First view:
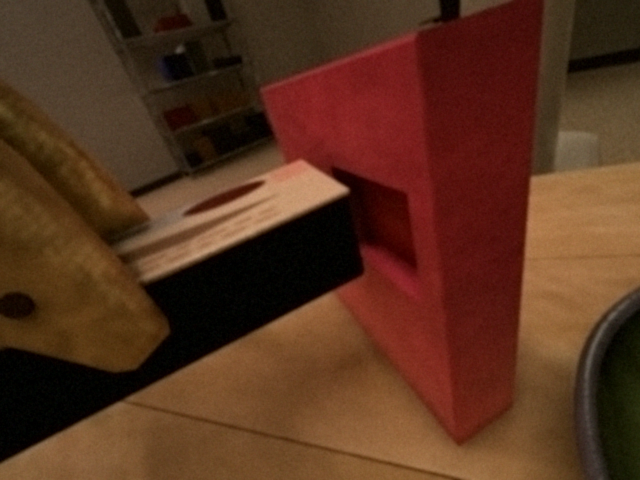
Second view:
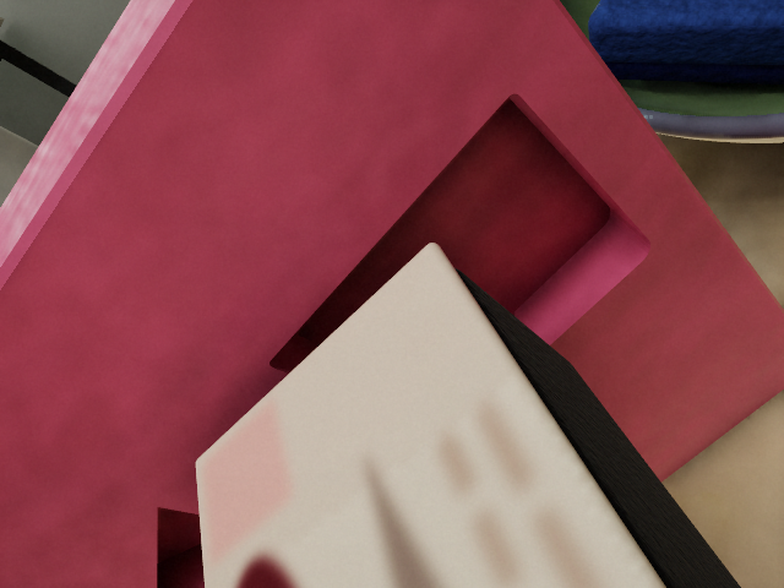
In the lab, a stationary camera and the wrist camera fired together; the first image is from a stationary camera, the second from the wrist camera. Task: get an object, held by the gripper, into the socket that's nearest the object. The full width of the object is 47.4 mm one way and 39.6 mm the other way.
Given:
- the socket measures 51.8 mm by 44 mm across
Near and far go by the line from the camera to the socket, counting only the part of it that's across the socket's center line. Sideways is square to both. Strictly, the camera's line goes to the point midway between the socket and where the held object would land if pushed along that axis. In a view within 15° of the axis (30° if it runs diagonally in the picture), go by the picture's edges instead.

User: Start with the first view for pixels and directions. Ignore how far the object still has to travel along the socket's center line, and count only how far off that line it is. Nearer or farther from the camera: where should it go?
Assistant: nearer

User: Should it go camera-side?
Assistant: Yes.

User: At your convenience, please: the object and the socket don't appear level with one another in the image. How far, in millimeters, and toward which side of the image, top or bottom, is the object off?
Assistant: Toward the top, 12.9 mm

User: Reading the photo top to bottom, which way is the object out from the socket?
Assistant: Toward the top

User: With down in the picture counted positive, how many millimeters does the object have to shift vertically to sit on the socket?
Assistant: 12.9 mm
